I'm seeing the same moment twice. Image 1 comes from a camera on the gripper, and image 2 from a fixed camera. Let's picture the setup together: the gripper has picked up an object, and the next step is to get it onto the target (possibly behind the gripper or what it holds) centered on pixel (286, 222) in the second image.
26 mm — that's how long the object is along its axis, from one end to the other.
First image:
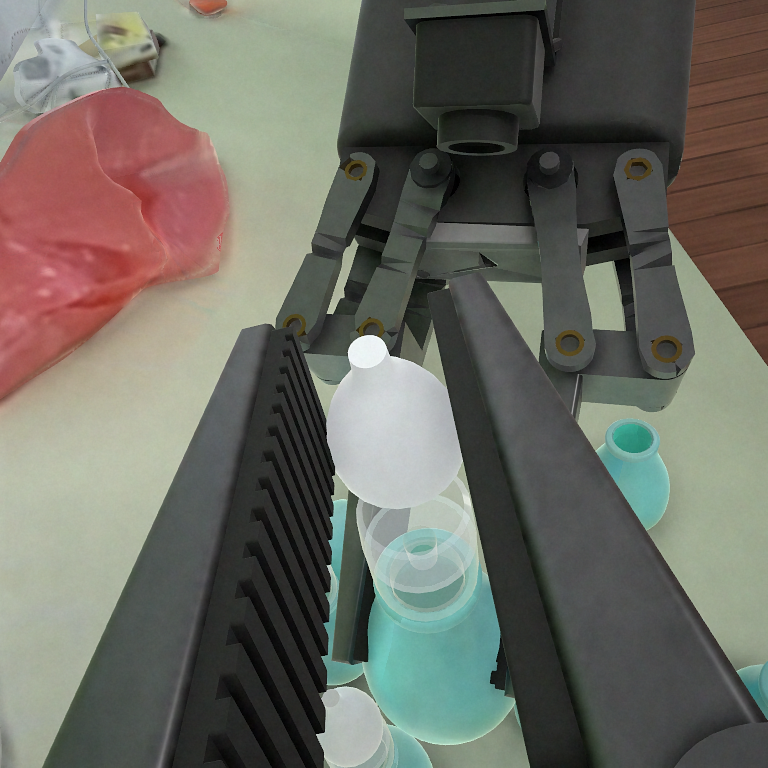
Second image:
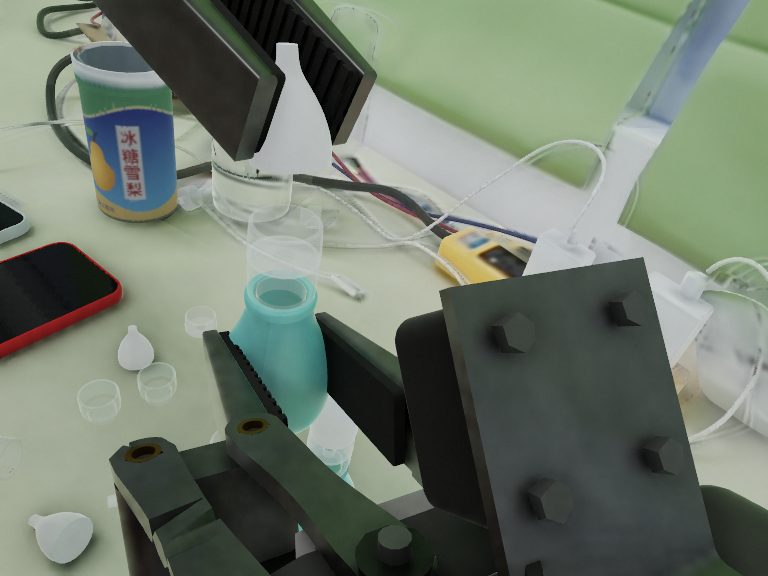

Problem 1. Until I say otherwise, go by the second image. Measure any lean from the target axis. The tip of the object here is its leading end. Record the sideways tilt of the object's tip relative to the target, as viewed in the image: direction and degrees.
Right, 6°

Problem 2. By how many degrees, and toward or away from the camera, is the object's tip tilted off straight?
10 degrees, toward the camera.

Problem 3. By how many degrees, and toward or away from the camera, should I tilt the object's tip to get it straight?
10 degrees, away from the camera.
